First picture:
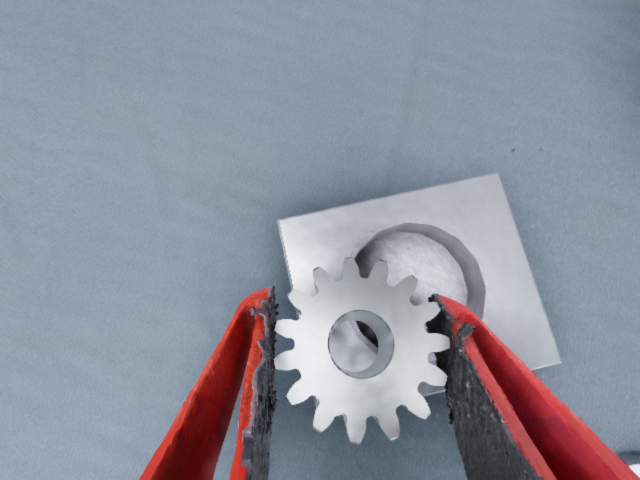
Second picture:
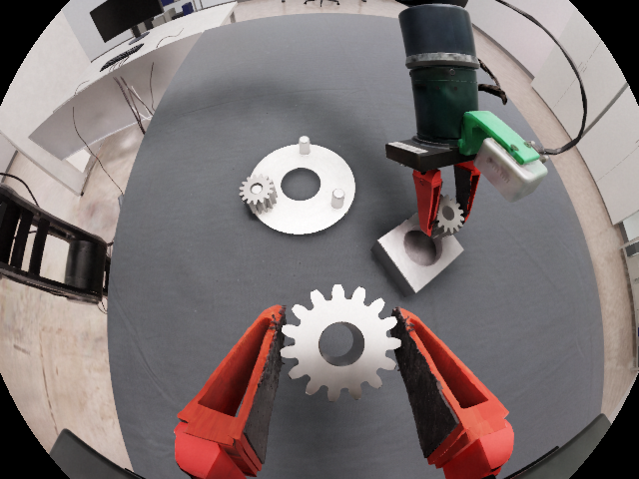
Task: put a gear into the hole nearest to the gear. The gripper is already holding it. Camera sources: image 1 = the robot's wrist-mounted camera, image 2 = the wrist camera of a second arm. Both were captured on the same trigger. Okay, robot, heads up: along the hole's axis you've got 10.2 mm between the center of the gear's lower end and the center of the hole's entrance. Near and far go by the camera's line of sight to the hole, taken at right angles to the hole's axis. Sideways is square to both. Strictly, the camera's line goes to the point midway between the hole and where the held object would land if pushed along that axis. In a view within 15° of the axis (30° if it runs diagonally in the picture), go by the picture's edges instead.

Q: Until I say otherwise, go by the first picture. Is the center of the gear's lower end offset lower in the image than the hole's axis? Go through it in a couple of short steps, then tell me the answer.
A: Leading end at [353, 345], hole at [416, 290]
Gap along the axis ≈ 10.2 mm
Pushed straight in, it lands at [350, 342]
Its miss has a component of 52.4 px toward the bottom of the picture
Scale that way ≈ 3.04 px/mm
Offset = 52.4 / 3.04 = 17.2 mm
Answer: Yes
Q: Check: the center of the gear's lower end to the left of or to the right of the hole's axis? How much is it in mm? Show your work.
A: Leading end at [353, 345], hole at [416, 290]
Gap along the axis ≈ 10.2 mm
Pushed straight in, it lands at [350, 342]
Its miss has a component of 67.6 px to the left
Scale that way ≈ 2.97 px/mm
Offset = 67.6 / 2.97 = 22.8 mm
Answer: Left, 22.8 mm
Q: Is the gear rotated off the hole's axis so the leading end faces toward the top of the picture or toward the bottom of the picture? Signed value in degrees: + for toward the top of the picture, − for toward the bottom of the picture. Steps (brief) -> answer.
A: Leading end at [353, 345]
20 mm back along its center line: [359, 343]
If it were straight, that would be at [360, 354]
The difference has a component of 10.0 px toward the top of the picture
At about 4.17 px/mm, that's 10.0 / 4.17 = 2.4 mm
Its tail end leans asin(2.4 / 20) = 7° that way, so its leading end points toward the bottom of the picture
Answer: -7
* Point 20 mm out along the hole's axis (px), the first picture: [435, 286]
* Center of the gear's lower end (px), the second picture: [436, 220]
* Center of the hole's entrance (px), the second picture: [423, 245]
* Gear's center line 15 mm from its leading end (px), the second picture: [443, 216]
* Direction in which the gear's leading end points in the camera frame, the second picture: [-0.07, 0.25, 0.97]
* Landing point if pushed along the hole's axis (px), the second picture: [432, 224]
